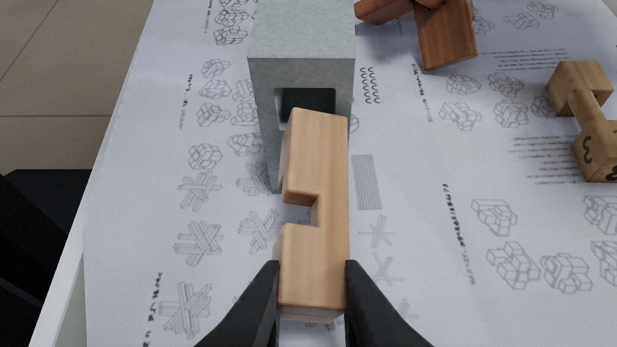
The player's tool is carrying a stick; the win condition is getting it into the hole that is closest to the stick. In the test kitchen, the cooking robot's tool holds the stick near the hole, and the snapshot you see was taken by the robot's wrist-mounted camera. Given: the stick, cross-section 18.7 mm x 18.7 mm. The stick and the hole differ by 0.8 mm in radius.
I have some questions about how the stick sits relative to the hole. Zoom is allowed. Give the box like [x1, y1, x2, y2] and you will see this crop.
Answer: [200, 30, 490, 320]
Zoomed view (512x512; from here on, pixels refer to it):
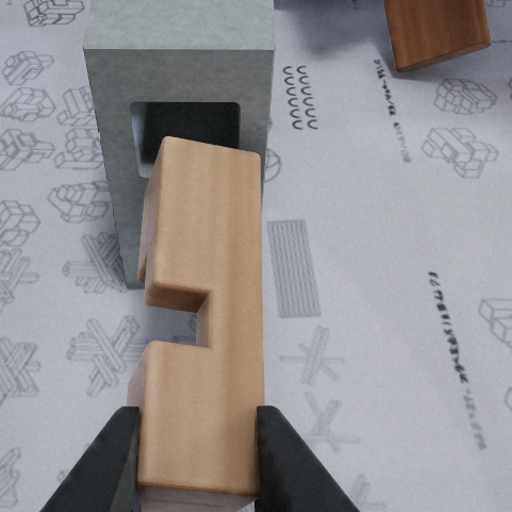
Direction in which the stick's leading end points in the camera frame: [0.04, -0.85, 0.52]
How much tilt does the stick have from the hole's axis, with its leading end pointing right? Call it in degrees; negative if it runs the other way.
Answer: -1
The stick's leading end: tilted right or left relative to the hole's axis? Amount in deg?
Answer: Left, 1 degree
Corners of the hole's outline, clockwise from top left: (129, 101), (240, 102), (238, 178), (138, 177)
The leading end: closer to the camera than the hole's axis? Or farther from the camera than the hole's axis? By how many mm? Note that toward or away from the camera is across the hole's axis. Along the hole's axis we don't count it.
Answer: Farther, 3.9 mm
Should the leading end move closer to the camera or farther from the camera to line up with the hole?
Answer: Closer
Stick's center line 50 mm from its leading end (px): (191, 424)
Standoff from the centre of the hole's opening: 4.0 mm
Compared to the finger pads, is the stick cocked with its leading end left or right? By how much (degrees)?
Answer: Right, 2 degrees
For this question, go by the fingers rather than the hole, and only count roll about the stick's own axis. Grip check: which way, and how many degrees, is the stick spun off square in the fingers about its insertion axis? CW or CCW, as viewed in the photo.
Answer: CW 14°
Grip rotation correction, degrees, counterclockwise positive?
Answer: +14°
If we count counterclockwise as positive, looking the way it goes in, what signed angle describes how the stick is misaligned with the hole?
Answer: -16°
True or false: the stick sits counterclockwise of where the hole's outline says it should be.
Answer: False.
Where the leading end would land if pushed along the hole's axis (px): (201, 157)
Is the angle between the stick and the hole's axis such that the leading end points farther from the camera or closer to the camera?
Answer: Closer
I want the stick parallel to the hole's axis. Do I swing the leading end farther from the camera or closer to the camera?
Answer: Farther
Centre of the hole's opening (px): (186, 142)
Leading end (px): (200, 172)
